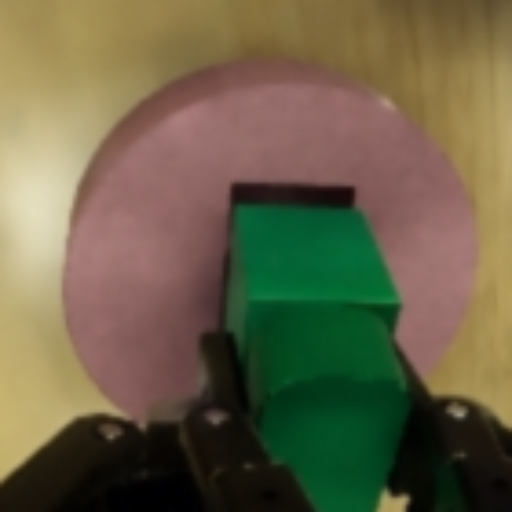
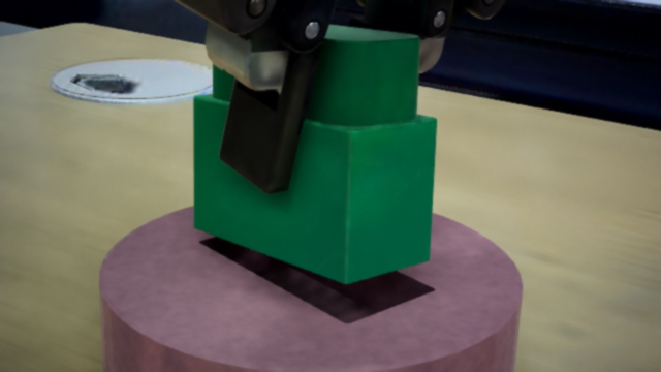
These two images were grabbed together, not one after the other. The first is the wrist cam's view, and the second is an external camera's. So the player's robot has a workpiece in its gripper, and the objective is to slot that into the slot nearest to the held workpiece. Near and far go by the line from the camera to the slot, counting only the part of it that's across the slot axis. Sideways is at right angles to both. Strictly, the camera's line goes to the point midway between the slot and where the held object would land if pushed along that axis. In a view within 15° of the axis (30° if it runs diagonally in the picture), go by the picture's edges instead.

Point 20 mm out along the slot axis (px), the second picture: (314,196)
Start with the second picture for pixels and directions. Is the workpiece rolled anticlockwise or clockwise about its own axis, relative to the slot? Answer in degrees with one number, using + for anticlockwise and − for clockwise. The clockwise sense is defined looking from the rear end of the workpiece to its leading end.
+2
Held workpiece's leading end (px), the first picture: (286,313)
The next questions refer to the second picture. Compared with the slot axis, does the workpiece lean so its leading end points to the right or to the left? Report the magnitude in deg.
0 degrees
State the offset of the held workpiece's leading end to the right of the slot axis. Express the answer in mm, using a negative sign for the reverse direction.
-1.6
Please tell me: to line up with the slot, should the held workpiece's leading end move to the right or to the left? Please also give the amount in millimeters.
Right, 1.6 mm
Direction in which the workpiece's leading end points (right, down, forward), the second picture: [-0.03, 0.97, 0.24]
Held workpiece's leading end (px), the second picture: (306,243)
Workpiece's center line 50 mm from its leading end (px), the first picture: (314,458)
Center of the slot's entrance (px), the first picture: (280,296)
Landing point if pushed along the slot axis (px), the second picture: (306,263)
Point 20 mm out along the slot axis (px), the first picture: (296,338)
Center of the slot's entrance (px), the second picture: (312,264)
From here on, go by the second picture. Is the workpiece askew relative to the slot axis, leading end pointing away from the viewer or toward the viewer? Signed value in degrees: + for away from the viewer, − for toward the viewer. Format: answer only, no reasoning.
-6
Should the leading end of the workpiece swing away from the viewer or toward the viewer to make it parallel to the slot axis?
Away
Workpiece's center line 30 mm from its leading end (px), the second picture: (309,135)
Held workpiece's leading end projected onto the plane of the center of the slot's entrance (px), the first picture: (281,301)
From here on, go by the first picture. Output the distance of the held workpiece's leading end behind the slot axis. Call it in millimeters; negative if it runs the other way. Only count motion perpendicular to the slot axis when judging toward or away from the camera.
+1.9
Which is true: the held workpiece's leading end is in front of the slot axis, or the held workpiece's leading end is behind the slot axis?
Behind
